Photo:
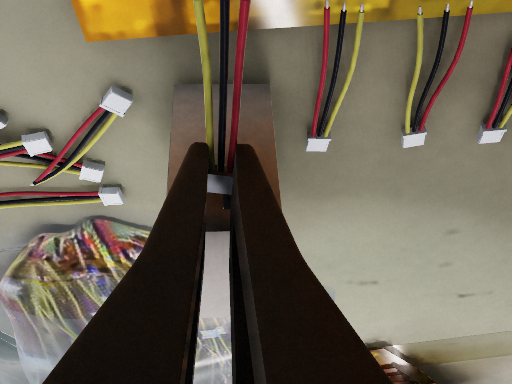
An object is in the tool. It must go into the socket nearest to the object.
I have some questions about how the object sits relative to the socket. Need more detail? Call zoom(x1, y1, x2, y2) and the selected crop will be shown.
zoom(170, 90, 370, 290)
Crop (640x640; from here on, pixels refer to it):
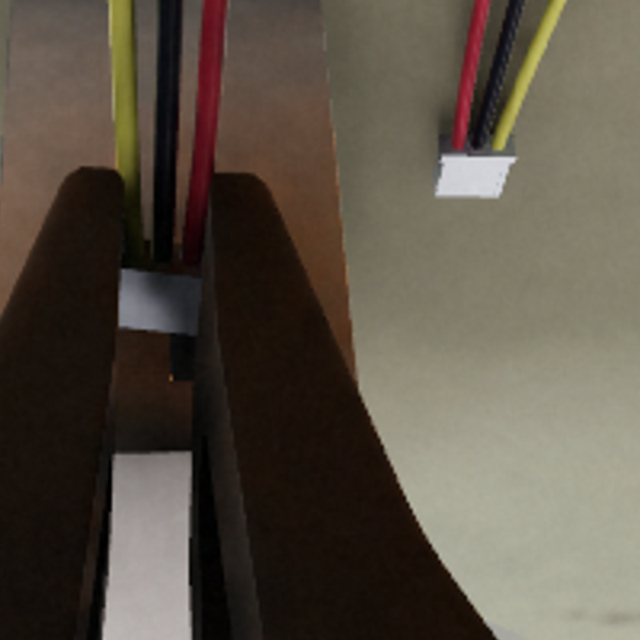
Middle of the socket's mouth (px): x=232, y=352
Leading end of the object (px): x=157, y=317
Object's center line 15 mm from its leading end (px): x=169, y=162
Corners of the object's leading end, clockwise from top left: x=112, y=295, x=207, y=306, x=203, y=340, x=107, y=329
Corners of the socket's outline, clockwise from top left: x=168, y=326, x=294, y=324, x=297, y=379, x=169, y=381
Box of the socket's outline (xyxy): [168, 324, 297, 381]
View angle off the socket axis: 36°
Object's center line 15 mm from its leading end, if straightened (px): x=152, y=162
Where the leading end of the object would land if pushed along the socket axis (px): x=159, y=369

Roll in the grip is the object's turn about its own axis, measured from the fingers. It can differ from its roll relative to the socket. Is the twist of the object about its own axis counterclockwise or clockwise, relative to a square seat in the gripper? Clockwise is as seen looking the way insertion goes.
Clockwise

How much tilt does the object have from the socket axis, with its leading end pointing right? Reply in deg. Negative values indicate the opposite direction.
-4

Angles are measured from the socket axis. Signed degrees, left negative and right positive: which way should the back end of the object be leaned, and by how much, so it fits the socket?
-4°

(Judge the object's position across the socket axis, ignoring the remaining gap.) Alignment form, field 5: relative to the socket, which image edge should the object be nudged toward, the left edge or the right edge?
Right edge

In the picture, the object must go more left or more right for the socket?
More right

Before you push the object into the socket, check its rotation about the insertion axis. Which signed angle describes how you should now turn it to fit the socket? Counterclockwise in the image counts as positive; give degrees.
+7°

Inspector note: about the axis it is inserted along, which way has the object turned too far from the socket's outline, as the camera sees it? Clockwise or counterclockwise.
clockwise

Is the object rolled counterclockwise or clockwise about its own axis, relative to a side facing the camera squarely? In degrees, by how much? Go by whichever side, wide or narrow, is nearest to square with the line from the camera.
3° clockwise

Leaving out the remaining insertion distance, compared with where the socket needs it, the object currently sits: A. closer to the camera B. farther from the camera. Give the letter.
A

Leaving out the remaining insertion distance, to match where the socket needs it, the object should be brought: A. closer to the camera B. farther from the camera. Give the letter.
B
